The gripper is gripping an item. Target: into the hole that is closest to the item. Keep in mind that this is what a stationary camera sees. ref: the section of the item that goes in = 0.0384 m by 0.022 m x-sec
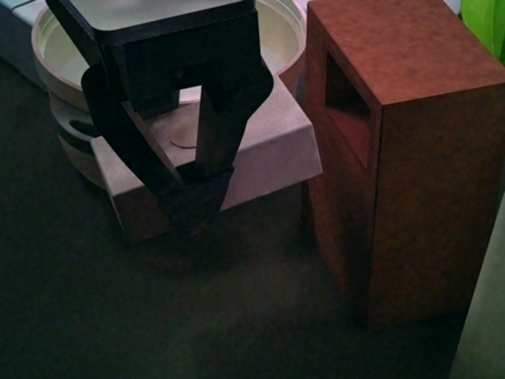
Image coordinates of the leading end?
(299, 122)

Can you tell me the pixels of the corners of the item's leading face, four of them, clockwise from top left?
(276, 72), (313, 123), (324, 174), (287, 121)

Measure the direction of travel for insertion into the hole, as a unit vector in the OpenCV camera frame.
[0.95, -0.19, 0.25]

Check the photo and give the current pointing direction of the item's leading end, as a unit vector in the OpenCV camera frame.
[0.93, -0.34, 0.13]

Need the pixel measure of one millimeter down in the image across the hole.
2.8

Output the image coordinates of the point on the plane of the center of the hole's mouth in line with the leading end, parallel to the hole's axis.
(344, 114)

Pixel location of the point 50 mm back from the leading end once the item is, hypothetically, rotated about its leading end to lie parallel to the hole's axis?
(163, 147)

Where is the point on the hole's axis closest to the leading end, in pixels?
(301, 116)

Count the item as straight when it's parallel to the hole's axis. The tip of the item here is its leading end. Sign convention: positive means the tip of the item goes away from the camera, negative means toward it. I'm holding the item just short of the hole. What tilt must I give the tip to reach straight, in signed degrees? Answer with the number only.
6

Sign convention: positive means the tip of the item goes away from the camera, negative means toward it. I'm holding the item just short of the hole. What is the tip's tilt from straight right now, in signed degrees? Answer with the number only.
-6

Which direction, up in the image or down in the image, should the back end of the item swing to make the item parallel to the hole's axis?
Up

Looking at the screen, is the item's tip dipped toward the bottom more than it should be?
No

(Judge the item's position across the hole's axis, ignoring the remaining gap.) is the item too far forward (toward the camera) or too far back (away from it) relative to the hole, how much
too far back, 3.1 mm

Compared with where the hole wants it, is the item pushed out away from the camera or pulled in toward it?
Pushed out

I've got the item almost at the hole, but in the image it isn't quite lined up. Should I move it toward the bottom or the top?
top

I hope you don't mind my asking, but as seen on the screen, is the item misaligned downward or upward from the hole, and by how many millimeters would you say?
Downward, 2.1 mm

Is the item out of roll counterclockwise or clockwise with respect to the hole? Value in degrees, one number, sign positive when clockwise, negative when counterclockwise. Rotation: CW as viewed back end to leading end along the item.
-4

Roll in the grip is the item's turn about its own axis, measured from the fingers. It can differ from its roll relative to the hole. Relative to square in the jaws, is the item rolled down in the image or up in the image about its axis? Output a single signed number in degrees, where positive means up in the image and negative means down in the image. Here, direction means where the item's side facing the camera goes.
+7
